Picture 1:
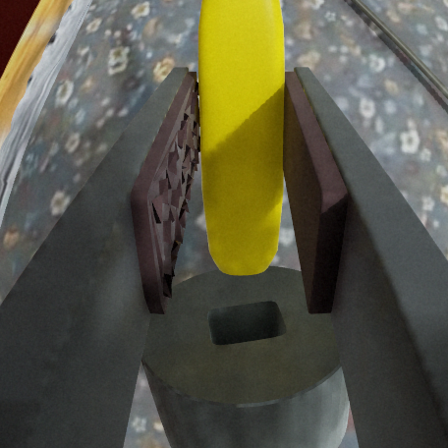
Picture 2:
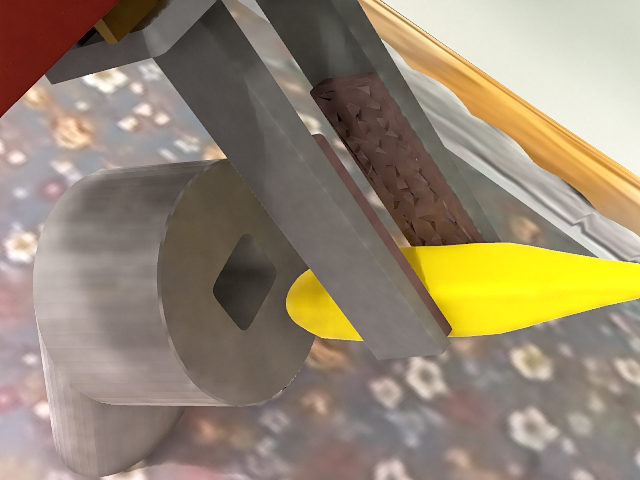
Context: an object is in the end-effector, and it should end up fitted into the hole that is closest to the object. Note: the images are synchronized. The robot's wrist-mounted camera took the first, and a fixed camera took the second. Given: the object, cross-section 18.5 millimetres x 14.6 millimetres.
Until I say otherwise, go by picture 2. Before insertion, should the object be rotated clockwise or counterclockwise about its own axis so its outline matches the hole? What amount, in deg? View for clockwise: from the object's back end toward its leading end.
6 degrees counterclockwise
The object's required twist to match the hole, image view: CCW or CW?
CCW
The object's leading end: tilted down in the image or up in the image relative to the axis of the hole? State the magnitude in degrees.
1 degree down
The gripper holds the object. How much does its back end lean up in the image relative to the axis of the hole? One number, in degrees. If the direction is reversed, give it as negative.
1
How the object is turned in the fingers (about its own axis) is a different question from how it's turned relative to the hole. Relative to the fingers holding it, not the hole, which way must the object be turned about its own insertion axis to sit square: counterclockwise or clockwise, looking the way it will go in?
Clockwise
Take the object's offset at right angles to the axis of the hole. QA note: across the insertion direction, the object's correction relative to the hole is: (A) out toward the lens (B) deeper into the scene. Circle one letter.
A
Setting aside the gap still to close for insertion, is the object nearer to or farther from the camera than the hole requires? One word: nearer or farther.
farther
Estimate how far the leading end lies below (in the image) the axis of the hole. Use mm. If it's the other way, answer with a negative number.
4
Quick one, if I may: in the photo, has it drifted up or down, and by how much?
Down, 4 mm
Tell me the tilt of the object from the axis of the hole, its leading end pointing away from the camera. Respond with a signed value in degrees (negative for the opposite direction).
5
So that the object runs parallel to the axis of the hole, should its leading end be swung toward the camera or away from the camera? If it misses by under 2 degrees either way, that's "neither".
Toward
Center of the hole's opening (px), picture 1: (245, 322)
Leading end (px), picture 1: (243, 263)
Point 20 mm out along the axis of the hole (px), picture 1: (239, 260)
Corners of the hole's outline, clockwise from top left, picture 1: (206, 309), (275, 299), (289, 334), (211, 346)
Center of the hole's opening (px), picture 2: (245, 281)
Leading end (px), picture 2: (305, 298)
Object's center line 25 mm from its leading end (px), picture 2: (383, 294)
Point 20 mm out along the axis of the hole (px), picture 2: (310, 279)
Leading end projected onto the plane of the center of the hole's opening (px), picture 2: (254, 299)
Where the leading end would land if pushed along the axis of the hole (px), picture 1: (247, 310)
